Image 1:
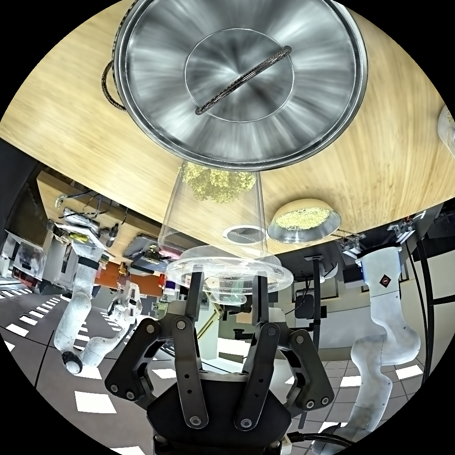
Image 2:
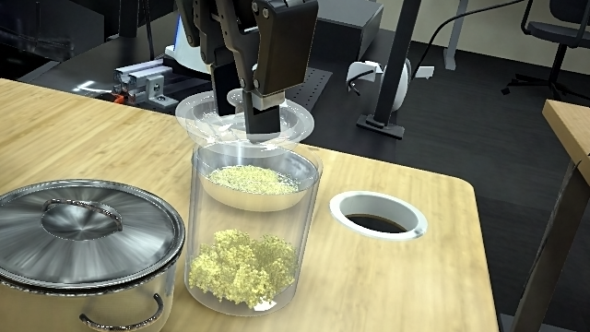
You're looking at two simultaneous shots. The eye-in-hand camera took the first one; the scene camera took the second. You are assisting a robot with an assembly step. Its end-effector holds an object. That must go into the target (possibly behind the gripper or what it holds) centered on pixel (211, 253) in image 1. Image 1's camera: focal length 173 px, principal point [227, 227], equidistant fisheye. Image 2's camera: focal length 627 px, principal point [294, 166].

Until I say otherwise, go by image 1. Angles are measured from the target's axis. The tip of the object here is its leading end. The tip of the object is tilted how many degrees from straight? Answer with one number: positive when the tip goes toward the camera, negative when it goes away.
-3°

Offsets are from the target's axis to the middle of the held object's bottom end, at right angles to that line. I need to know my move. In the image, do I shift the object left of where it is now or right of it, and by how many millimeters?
Left of it, 15 mm

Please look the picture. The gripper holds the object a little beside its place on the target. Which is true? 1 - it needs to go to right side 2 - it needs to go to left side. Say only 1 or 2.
2

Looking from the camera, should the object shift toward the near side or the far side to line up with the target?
Far side

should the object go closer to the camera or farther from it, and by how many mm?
farther from the camera, 4 mm

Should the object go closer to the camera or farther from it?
Farther
